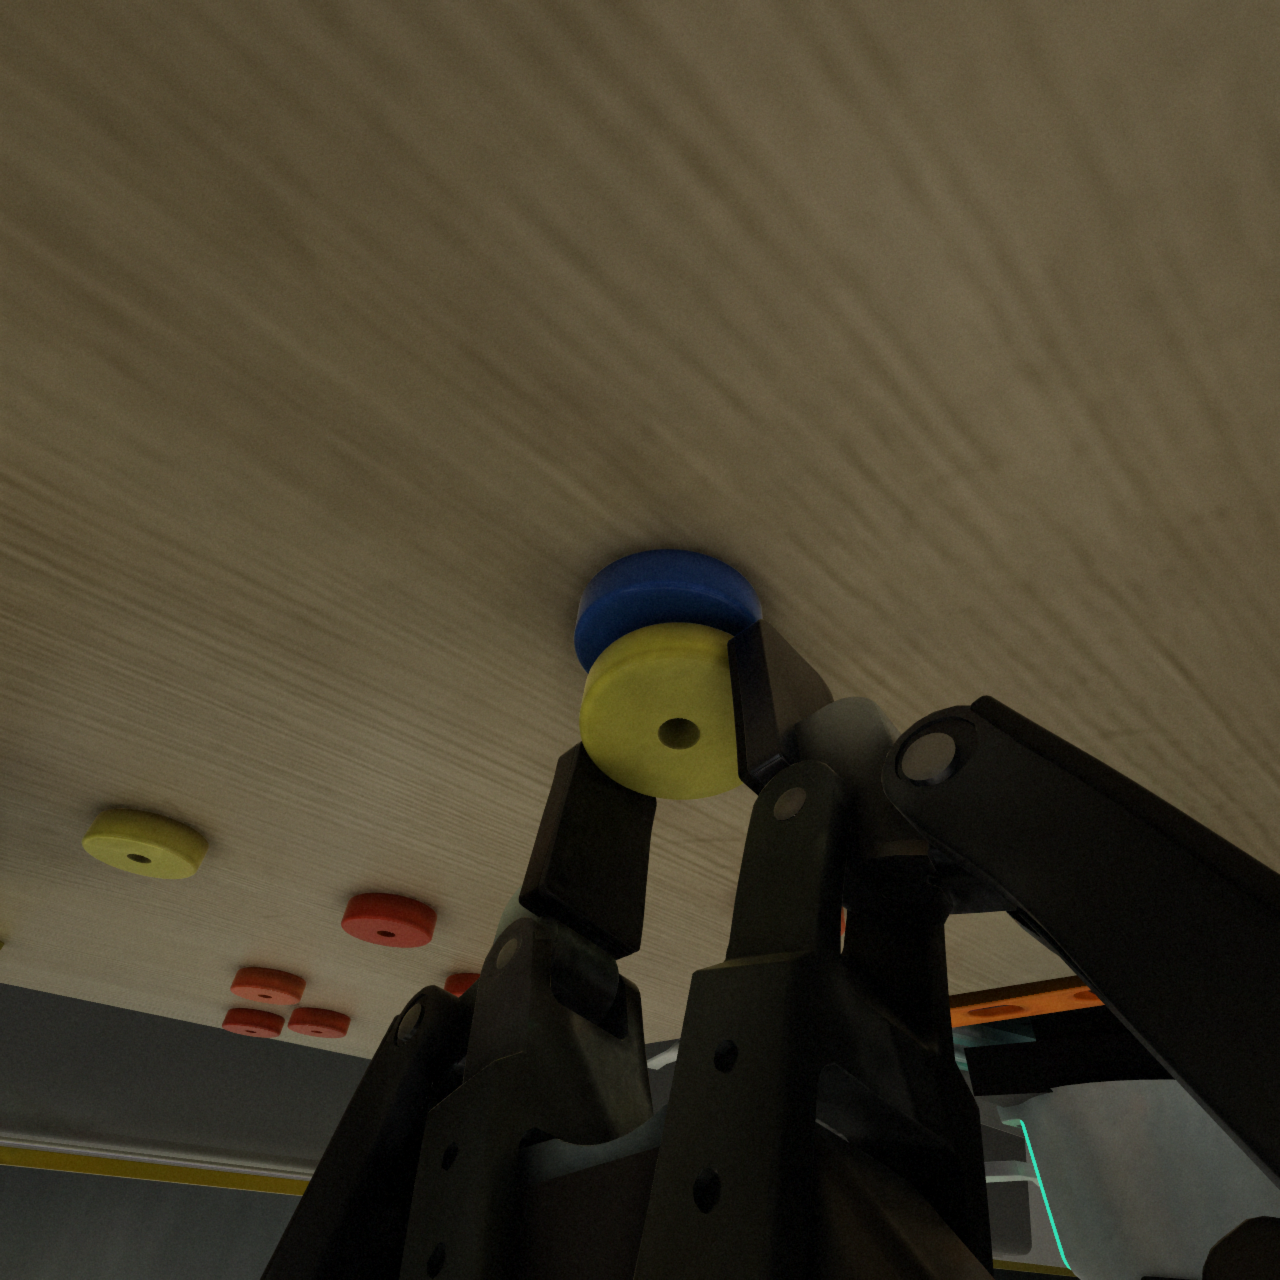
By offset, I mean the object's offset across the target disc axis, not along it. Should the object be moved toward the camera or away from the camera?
toward the camera
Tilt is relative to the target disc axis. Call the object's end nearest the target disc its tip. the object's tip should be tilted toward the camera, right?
yes
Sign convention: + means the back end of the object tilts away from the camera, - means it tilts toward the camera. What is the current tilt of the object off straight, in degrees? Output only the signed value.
-13
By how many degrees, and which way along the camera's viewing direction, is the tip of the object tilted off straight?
13° away from the camera
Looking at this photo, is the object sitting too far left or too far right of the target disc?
It's sitting too far right.
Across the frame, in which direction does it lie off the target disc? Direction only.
right
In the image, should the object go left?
Yes
